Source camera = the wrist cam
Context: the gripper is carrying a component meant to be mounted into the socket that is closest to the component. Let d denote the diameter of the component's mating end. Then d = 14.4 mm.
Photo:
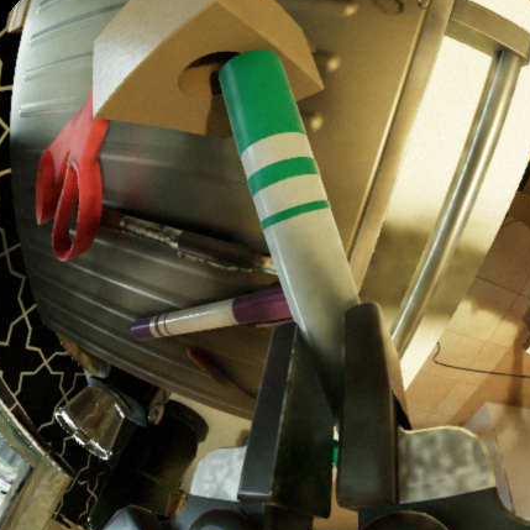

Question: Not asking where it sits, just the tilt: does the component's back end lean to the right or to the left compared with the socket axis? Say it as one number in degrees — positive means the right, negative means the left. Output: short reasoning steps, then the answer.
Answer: Leading end at (249, 69)
50 mm back along its center line: (315, 276)
If it were straight, that would be at (312, 277)
The difference has a component of 3.2 px to the right
At about 4.89 px/mm, that's 3.2 / 4.89 = 0.7 mm
Its back end leans asin(0.7 / 50) = 1° that way, so its leading end points to the left
Final answer: +1
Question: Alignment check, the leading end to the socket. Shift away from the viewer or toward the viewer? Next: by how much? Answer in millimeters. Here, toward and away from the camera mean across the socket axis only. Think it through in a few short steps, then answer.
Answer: Leading end at (249, 69), socket at (215, 75)
Gap along the axis ≈ 0.3 mm
Pushed straight in, it lands at (249, 68)
Its miss has a component of 2.2 px away from the viewer
Scale that way ≈ 2.37 px/mm
Offset = 2.2 / 2.37 = 0.9 mm
Final answer: Toward, 0.9 mm
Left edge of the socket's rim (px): (179, 88)
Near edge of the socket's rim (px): (207, 54)
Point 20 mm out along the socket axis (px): (233, 150)
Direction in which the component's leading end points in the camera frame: [-0.31, -0.94, -0.16]
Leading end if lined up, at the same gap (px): (215, 76)
